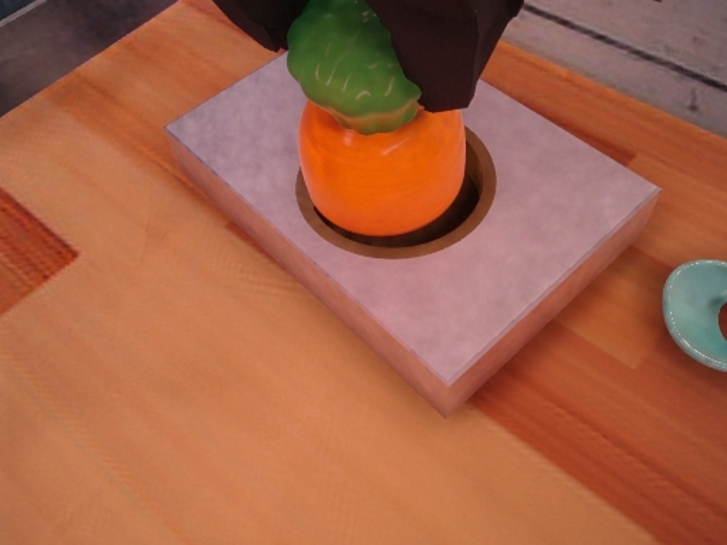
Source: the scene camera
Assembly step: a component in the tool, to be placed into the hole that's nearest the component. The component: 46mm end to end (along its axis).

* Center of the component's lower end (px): (384, 169)
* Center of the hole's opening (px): (394, 176)
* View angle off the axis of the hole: 42°
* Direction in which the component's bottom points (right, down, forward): [0.11, 0.47, 0.88]
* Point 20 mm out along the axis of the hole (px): (391, 113)
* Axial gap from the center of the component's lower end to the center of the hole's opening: 3.3 mm
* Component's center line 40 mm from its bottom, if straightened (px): (375, 22)
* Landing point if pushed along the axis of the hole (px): (385, 178)
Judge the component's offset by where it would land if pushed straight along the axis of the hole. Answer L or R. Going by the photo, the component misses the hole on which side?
L
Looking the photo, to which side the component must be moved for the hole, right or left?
Right
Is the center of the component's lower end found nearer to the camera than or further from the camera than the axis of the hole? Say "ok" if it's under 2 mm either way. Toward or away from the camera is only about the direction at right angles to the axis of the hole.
ok
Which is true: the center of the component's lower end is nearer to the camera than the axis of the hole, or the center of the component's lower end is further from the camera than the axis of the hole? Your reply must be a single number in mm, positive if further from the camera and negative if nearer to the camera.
-0.6
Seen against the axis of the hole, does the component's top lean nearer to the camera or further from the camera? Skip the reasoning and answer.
Nearer
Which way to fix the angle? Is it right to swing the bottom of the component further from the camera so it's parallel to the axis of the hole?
No
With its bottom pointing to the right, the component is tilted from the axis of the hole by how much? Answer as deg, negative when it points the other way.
+2
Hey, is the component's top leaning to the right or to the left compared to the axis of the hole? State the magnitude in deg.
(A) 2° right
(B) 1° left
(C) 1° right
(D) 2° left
D
